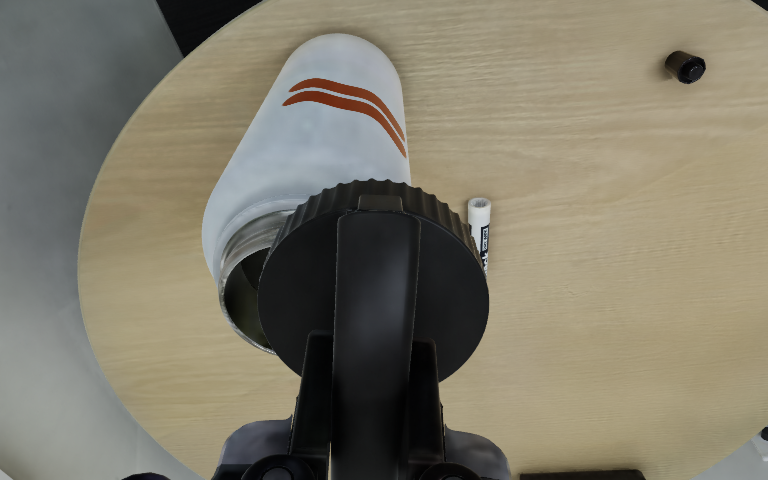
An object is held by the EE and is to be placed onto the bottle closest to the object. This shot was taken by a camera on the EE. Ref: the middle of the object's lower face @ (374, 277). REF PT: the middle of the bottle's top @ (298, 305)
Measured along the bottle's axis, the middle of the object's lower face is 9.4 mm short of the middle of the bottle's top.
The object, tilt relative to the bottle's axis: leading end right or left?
Right
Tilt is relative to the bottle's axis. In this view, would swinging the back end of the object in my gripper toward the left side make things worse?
Yes
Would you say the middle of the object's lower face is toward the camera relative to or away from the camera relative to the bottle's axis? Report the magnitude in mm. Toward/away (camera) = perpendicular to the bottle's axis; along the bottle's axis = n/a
Toward, 24.5 mm
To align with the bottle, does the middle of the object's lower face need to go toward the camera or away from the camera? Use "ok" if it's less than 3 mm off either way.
Away
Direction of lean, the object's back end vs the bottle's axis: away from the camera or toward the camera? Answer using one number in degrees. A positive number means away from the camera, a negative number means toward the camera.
-8
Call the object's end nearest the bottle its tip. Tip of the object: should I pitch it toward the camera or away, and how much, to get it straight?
Toward, 8°
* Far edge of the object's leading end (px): (361, 359)
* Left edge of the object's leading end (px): (268, 263)
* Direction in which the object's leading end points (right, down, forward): [0.01, -0.44, 0.90]
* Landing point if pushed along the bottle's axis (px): (375, 260)
